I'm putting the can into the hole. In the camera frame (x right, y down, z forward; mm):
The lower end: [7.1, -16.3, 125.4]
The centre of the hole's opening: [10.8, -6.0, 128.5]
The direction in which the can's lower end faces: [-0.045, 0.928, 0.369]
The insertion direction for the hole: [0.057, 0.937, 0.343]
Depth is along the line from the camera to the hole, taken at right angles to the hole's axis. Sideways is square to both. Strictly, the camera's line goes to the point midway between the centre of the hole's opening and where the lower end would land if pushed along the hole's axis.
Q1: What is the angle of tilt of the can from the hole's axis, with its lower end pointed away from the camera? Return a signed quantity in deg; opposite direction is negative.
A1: 1
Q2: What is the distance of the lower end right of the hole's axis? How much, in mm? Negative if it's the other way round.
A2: -3.1
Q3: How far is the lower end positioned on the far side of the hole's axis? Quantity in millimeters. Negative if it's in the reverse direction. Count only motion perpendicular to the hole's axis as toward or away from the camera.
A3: 0.4
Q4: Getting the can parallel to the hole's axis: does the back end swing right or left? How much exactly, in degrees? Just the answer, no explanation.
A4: 6° left
